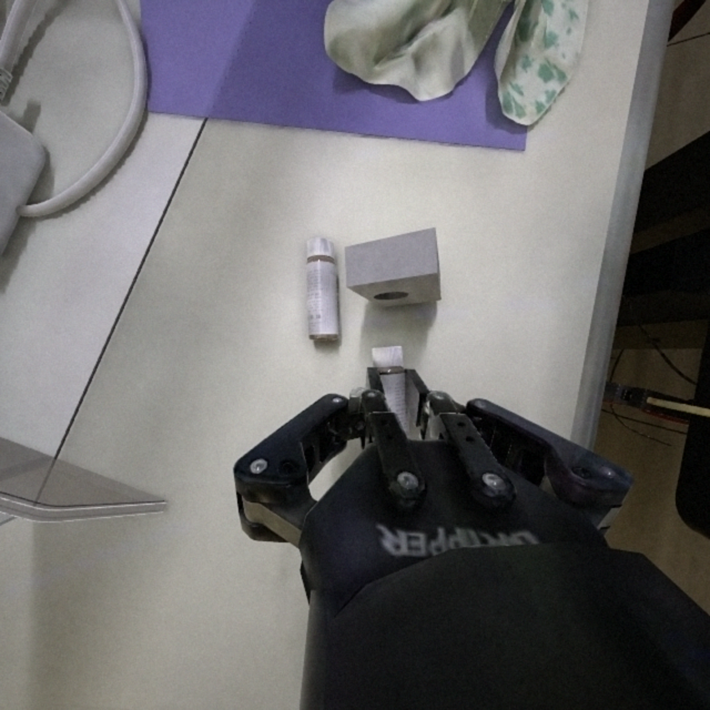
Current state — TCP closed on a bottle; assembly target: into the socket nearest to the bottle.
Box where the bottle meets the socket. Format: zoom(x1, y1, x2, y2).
zoom(300, 270, 490, 460)
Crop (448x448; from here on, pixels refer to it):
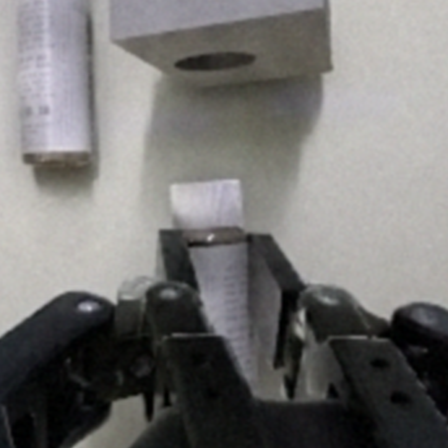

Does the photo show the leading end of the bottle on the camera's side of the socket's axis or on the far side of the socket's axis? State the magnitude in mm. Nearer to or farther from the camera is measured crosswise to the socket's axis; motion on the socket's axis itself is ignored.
Hard to tell from this view: somewhere between 3 mm to the camera's side and 13 mm to the far side. I'd look again from closer, or from another side.
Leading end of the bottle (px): [204, 182]
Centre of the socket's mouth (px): [215, 62]
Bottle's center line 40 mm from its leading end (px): [213, 313]
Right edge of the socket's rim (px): [256, 58]
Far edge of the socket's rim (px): [214, 70]
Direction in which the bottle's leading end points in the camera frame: [-0.07, -1.00, 0.01]
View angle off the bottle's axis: 88 deg
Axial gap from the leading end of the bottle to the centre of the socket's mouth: 35 mm
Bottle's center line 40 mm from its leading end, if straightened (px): [211, 312]
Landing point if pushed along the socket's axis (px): [199, 68]
